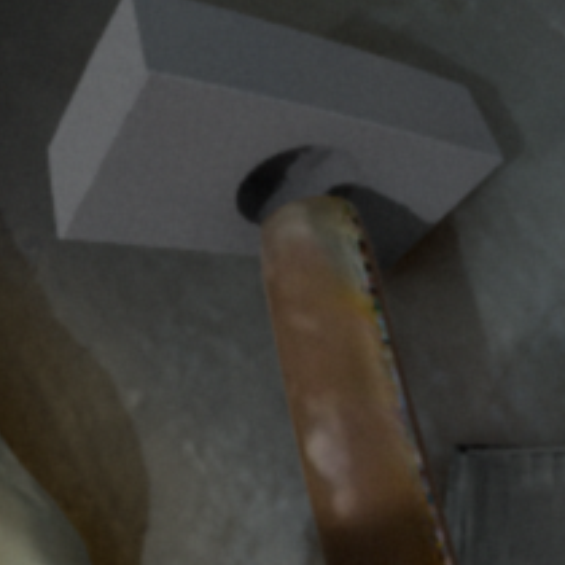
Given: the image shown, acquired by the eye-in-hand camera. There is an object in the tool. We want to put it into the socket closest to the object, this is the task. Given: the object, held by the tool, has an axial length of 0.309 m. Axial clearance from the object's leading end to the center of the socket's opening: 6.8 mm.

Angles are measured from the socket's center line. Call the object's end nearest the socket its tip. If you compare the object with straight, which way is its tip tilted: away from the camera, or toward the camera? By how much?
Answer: Toward the camera, 2 degrees

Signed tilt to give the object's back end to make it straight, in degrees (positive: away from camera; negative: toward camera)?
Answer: -2°

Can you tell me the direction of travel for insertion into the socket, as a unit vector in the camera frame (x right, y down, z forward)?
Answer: [-0.34, -0.87, 0.37]

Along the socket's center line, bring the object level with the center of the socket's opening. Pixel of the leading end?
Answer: [300, 196]

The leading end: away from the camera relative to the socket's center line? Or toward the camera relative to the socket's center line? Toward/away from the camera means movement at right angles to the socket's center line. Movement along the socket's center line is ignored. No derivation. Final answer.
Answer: Away

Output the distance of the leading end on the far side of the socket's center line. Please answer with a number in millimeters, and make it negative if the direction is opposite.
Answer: 3.6

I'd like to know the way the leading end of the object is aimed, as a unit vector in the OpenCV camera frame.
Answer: [-0.26, -0.90, 0.34]

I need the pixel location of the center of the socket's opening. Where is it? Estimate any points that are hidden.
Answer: [298, 188]

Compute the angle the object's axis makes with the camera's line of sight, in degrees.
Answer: 59°

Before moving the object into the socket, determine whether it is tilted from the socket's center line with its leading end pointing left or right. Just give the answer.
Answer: Right

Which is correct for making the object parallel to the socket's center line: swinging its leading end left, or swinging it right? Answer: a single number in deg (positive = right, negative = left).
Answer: -5

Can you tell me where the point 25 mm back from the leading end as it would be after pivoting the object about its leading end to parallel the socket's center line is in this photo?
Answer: [336, 302]

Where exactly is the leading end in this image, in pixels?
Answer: [307, 217]
